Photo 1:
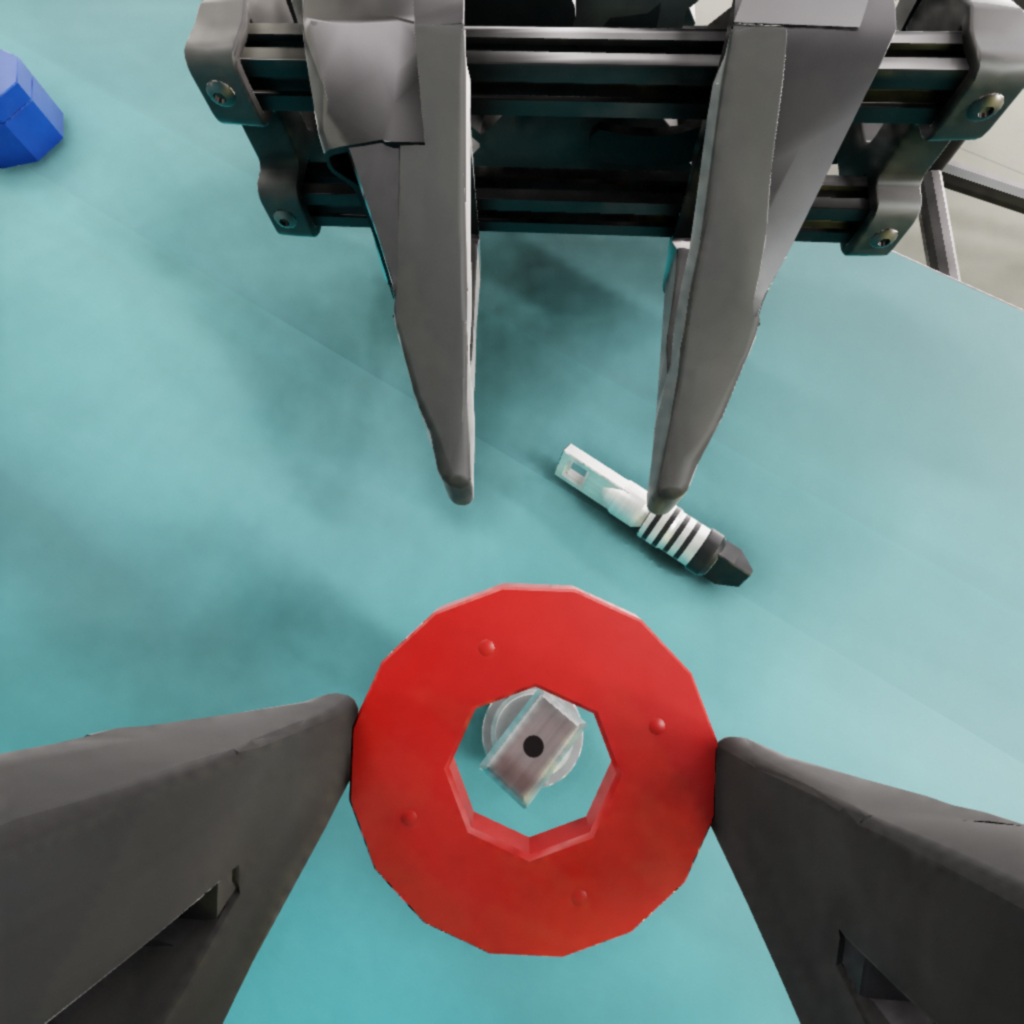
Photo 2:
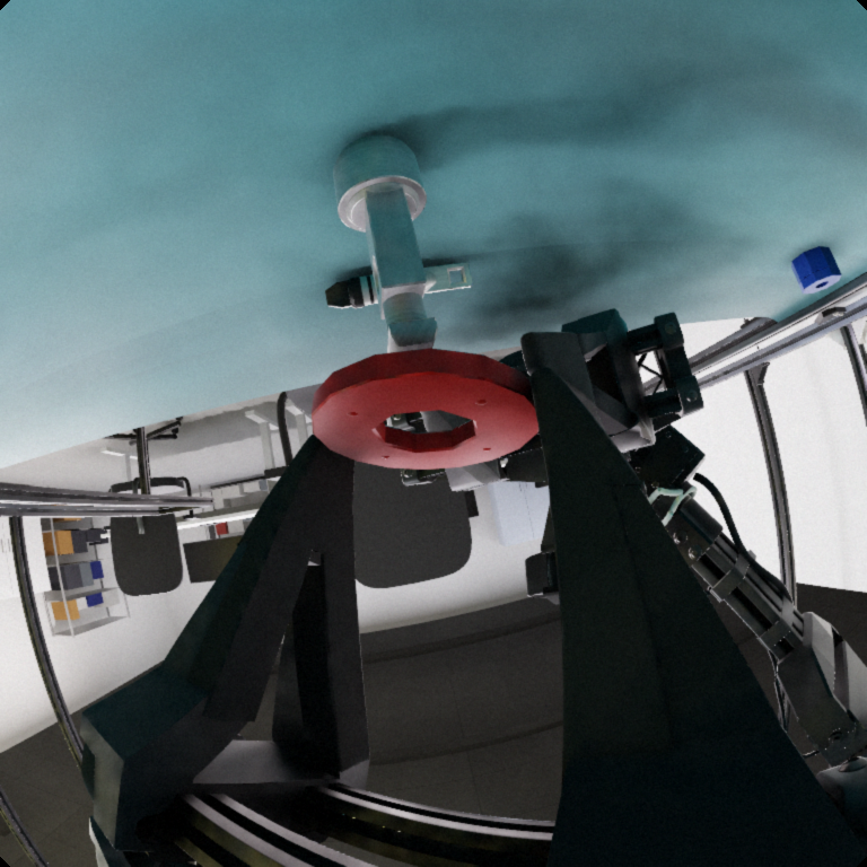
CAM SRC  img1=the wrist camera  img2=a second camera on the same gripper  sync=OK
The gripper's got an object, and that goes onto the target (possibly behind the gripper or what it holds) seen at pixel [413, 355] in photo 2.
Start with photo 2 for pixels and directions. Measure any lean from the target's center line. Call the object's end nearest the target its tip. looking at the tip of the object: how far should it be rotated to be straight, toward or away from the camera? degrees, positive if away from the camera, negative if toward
-15°

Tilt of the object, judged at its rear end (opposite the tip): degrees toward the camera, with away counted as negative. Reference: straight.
15°

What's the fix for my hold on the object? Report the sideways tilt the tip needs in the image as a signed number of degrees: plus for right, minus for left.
-10°

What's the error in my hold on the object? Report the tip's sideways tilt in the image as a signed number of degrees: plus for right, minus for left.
10°

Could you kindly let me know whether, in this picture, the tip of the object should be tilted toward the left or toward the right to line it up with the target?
The tip should be tilted toward the left.
